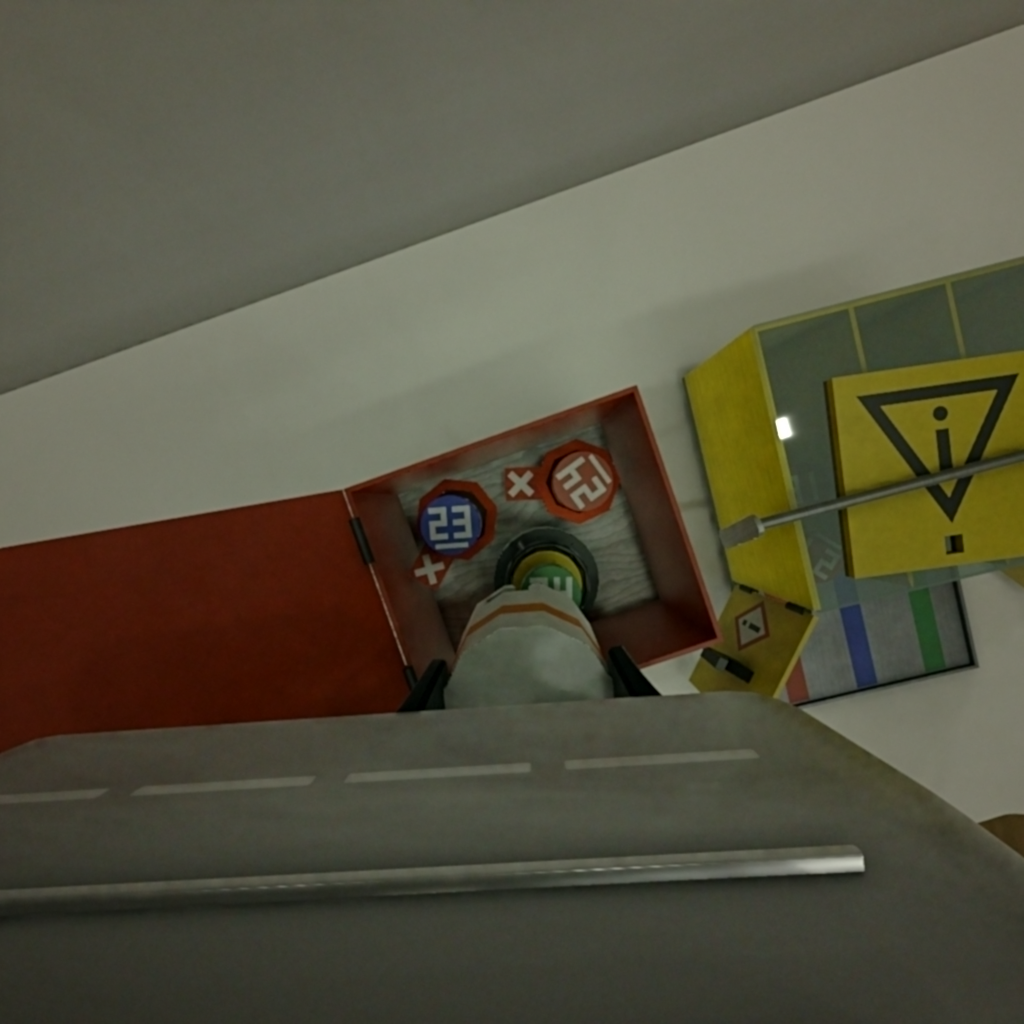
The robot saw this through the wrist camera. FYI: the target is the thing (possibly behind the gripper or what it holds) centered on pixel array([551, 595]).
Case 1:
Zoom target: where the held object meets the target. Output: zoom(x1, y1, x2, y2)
zoom(390, 550, 590, 750)
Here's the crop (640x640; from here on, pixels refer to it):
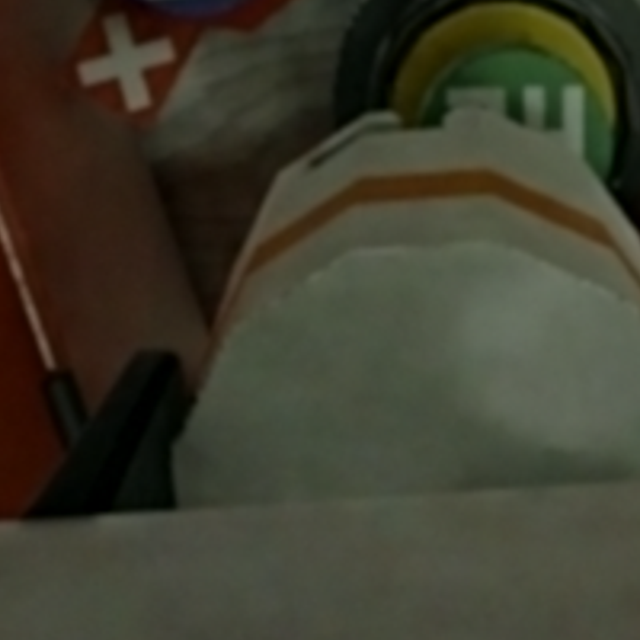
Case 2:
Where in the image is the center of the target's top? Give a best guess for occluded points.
(515, 147)
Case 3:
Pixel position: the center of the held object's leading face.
(439, 303)
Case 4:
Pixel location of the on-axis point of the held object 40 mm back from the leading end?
(444, 460)
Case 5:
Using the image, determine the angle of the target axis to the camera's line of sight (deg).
15°
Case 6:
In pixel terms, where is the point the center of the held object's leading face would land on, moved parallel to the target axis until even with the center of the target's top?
(437, 260)
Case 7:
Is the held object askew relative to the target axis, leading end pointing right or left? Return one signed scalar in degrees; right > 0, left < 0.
2
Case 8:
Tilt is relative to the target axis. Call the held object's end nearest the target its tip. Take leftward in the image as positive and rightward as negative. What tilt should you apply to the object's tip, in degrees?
2°
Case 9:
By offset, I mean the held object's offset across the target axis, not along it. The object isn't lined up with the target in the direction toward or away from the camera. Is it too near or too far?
Too far
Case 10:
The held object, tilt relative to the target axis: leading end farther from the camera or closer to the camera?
Closer
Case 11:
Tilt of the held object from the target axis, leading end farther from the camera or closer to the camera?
Closer
